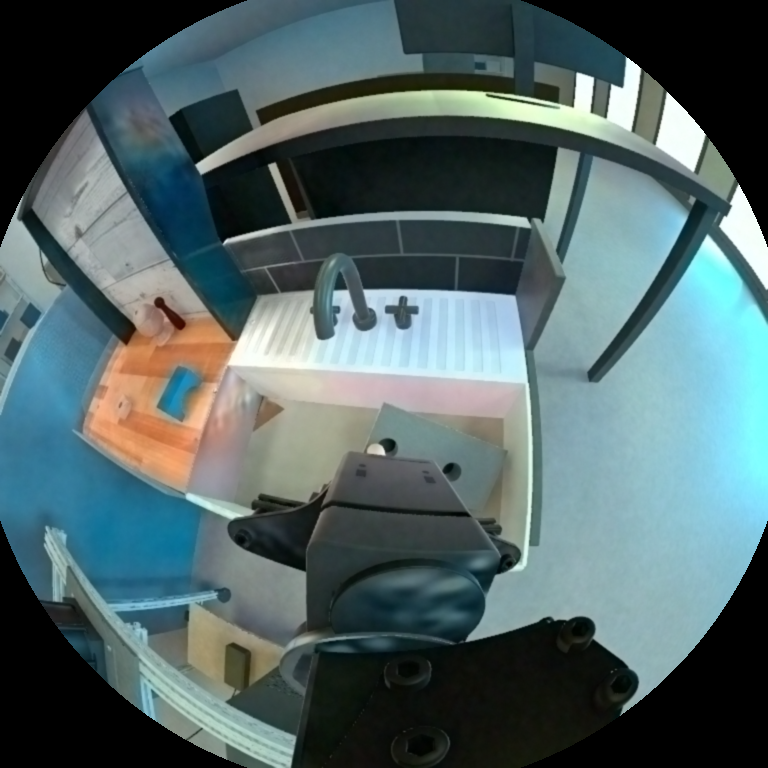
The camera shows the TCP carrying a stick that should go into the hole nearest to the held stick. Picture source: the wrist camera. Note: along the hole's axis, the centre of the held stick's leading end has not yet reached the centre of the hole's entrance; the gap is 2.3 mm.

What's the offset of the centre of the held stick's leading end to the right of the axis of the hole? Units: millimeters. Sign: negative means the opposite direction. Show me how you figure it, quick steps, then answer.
Leading end at (375, 452), hole at (387, 448)
Gap along the axis ≈ 2.3 mm
Pushed straight in, it lands at (375, 451)
Its miss has a component of 11.8 px to the left
Scale that way ≈ 1.15 px/mm
Offset = 11.8 / 1.15 = 10.3 mm
Answer: -10.3

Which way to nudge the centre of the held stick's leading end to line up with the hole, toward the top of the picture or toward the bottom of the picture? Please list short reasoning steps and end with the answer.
Leading end at (375, 452), hole at (387, 448)
Gap along the axis ≈ 2.3 mm
Pushed straight in, it lands at (375, 451)
Its miss has a component of 3.1 px toward the bottom of the picture
Scale that way ≈ 1.12 px/mm
Offset = 3.1 / 1.12 = 2.8 mm
Answer: up

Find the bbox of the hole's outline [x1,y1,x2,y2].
[377, 438, 397, 458]

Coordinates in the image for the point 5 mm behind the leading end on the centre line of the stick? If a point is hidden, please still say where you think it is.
(375, 453)

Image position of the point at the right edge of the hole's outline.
(398, 448)

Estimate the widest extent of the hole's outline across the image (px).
21 px

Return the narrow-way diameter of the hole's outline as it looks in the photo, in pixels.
20 px

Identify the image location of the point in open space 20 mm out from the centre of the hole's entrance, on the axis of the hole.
(388, 452)

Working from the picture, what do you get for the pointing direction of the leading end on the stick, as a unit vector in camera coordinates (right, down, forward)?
[-0.05, 0.06, 1.00]

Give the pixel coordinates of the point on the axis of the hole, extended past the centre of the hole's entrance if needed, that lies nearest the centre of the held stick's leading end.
(387, 448)
